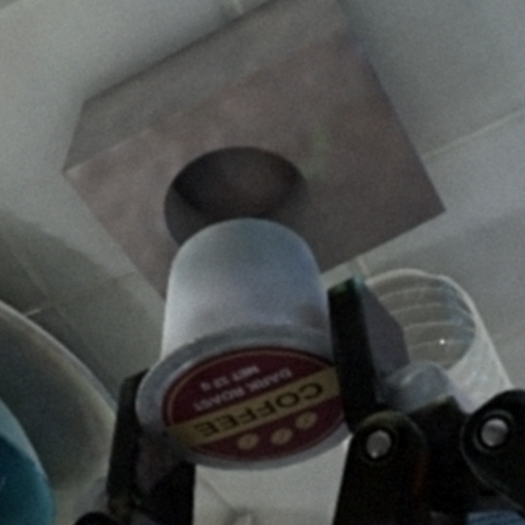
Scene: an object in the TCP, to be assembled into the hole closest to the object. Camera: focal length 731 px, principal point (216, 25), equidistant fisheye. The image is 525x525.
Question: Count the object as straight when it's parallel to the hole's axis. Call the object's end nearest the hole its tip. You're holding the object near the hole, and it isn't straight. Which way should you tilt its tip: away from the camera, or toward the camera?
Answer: away
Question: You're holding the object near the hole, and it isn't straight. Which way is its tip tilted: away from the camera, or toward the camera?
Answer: toward
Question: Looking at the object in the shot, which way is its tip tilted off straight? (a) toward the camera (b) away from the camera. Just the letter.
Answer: a
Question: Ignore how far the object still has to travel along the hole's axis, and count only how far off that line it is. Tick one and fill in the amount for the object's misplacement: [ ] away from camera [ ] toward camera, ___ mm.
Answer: Away from camera, 6 mm
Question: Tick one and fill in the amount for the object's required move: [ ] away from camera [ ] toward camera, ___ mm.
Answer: Toward camera, 6 mm
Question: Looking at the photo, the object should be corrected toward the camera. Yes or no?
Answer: Yes
